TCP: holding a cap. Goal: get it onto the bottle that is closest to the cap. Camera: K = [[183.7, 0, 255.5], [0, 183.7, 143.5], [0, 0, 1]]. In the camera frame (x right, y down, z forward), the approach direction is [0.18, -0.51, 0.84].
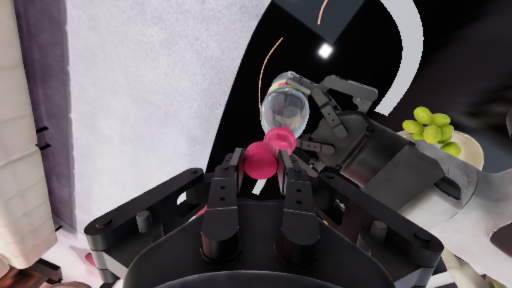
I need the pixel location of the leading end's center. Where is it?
(261, 156)
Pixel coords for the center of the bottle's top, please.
(278, 151)
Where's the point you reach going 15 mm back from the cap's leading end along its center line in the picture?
(260, 165)
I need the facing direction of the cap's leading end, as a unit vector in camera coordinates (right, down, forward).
[0.04, -0.43, 0.90]
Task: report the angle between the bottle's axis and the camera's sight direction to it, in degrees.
33.5°
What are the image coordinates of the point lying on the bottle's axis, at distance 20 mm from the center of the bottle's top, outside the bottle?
(276, 164)
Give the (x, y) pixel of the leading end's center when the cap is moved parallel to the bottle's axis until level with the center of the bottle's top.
(262, 152)
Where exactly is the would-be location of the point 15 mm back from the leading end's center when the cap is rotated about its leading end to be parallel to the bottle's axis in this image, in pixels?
(258, 166)
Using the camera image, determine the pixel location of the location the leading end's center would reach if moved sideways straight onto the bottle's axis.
(277, 155)
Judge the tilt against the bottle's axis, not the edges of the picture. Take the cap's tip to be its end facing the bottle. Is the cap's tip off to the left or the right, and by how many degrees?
The left, 7.2°
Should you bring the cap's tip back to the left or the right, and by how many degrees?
The right, 7.2°
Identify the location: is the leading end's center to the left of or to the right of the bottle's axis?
Left
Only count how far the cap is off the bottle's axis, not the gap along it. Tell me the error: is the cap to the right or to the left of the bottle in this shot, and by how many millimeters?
To the left, 14.0 millimeters
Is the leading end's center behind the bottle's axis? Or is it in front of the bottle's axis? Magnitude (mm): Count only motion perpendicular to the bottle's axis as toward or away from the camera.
Behind, 5.3 mm
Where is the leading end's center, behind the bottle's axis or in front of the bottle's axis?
Behind
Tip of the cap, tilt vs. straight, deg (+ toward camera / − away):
-6.9°
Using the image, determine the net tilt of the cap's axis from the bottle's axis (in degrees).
10.0°
